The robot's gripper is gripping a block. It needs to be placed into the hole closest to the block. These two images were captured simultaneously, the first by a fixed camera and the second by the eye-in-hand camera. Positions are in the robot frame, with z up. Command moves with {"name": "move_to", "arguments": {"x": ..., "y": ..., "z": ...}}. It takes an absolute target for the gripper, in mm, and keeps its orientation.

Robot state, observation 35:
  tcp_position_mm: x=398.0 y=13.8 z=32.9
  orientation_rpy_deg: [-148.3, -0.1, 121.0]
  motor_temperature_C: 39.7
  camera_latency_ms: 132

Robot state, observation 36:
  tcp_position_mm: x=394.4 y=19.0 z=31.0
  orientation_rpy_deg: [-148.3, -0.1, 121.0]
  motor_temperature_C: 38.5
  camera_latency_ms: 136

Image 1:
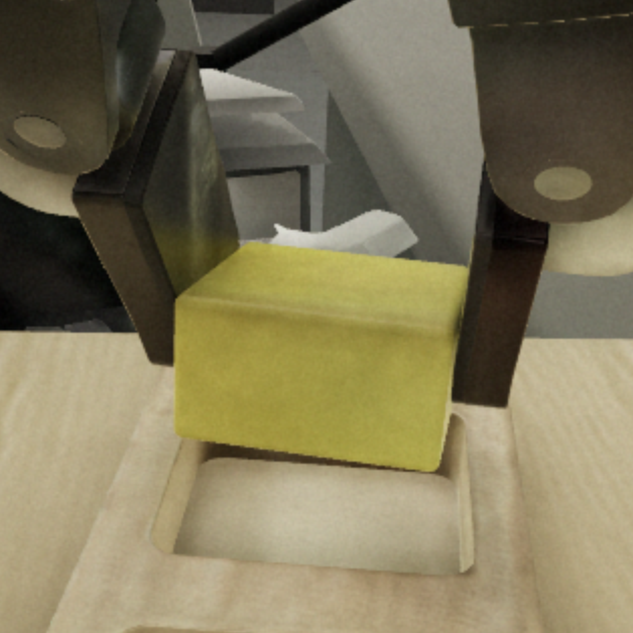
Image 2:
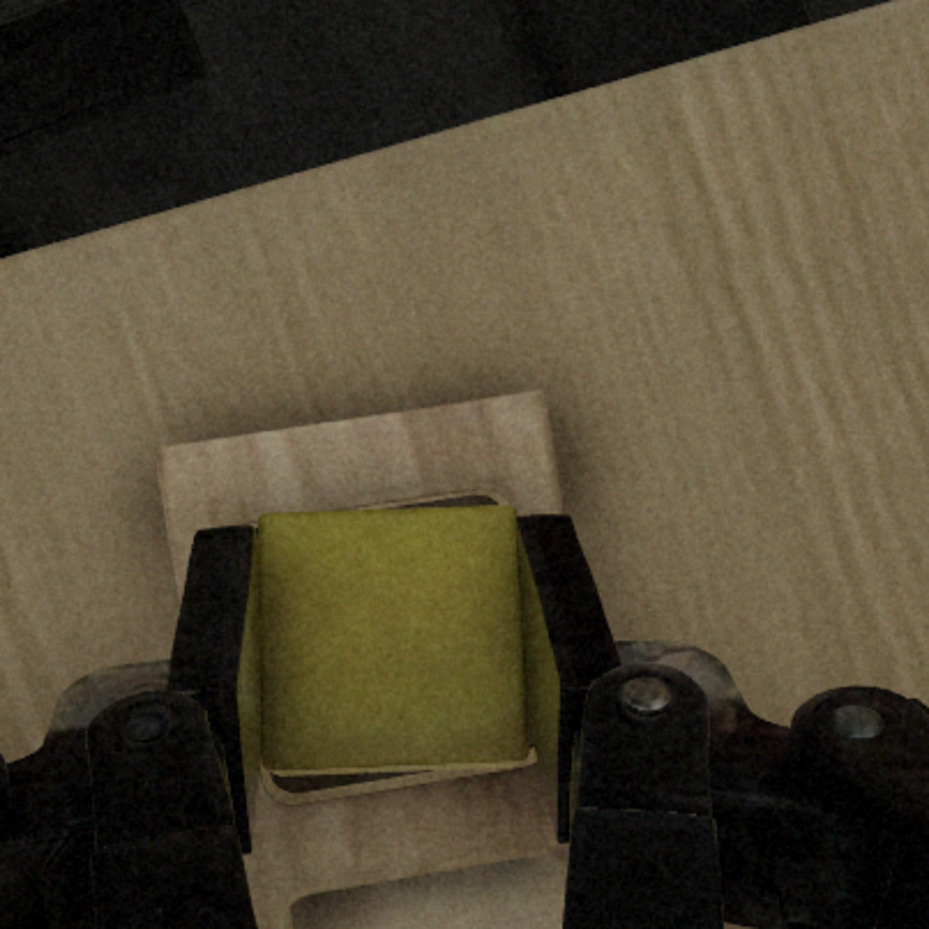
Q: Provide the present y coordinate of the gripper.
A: 19.0

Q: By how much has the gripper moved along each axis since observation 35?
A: x=-3.6 y=5.2 z=-1.9

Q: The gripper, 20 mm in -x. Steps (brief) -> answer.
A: Now at x=394.4 y=19.0 z=31.0
Move by x=-20.0 y=0.0 z=0.0
x: 394.4 - 20.0 = 374.4
y: 19.0 + 0.0 = 19.0
z: 31.0 + 0.0 = 31.0
So: {"name": "move_to", "arguments": {"x": 374.4, "y": 19.0, "z": 31.0}}
